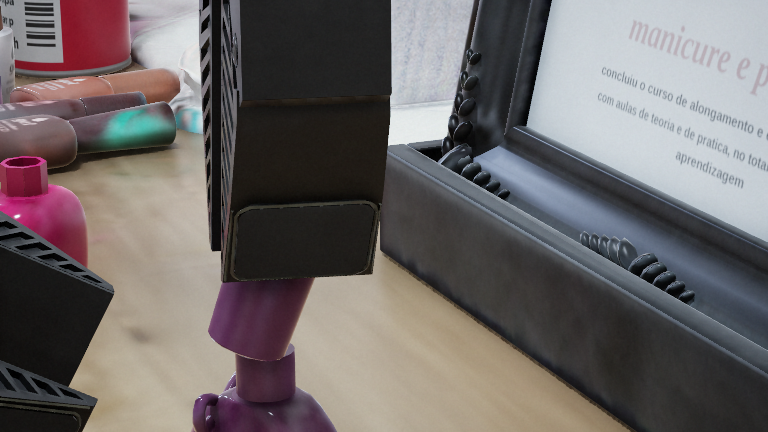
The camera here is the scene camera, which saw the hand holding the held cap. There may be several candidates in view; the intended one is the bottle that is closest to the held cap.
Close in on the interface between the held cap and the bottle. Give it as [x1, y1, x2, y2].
[170, 270, 320, 420]
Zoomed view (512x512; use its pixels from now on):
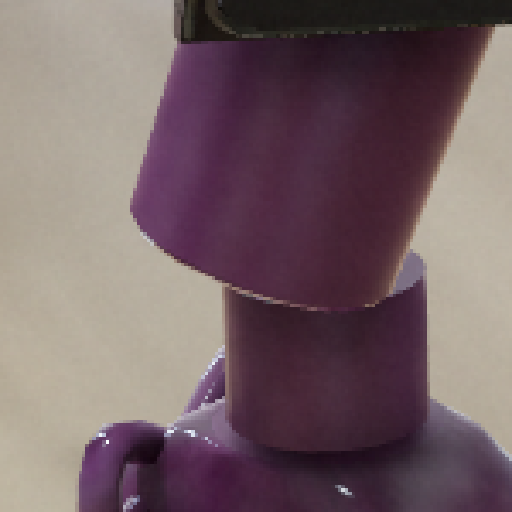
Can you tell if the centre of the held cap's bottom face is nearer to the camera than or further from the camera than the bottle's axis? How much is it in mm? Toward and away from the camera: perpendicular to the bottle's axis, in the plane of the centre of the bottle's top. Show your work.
Bottom at (258, 255), bottle at (323, 270)
Gap along the axis ≈ 4.1 mm
Pushed straight on, it lands at (260, 326)
Its miss has a component of 53.9 px nearer to the camera
Scale that way ≈ 6.35 px/mm
Offset = 53.9 / 6.35 = 8.5 mm
Answer: 8.5 mm nearer
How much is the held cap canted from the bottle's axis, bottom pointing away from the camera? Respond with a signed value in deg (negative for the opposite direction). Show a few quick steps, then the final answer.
If it were straight, the held cap would be seen about 70° from end-on
It's seen about 72° from end-on
Its back end leans 72 - 70 = 2° further from the camera, so its bottom points nearer to the camera
Answer: -2
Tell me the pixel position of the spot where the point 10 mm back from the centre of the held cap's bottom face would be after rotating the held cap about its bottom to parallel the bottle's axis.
(252, 83)
